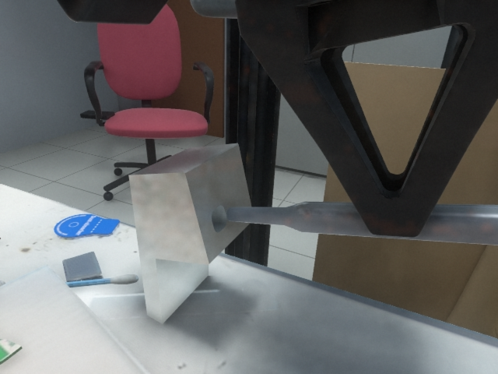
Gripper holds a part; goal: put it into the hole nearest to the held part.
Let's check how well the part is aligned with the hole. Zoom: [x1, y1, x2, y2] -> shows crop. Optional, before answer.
[180, 150, 280, 250]
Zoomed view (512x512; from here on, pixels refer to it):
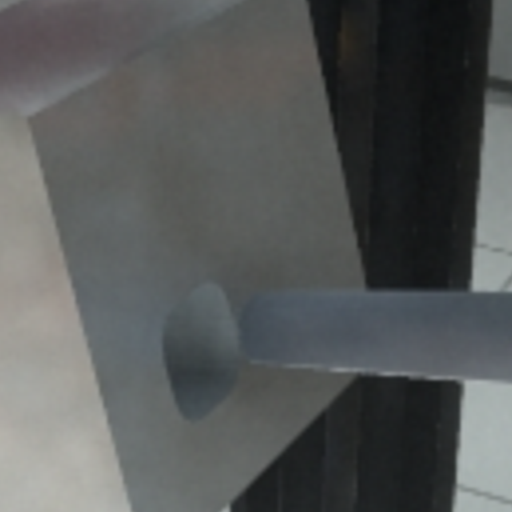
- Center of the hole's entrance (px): x=202, y=351
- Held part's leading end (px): x=250, y=326
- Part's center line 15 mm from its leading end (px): x=410, y=333
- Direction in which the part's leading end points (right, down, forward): [-0.88, 0.00, 0.47]
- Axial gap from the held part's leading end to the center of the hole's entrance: 1.1 mm
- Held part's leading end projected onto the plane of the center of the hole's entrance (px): x=239, y=326
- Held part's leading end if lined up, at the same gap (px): x=213, y=351
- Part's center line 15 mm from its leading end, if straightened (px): x=408, y=330
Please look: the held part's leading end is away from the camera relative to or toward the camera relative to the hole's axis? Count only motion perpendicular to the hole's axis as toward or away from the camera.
Away
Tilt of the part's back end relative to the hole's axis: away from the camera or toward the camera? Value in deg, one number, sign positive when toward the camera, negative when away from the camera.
-1
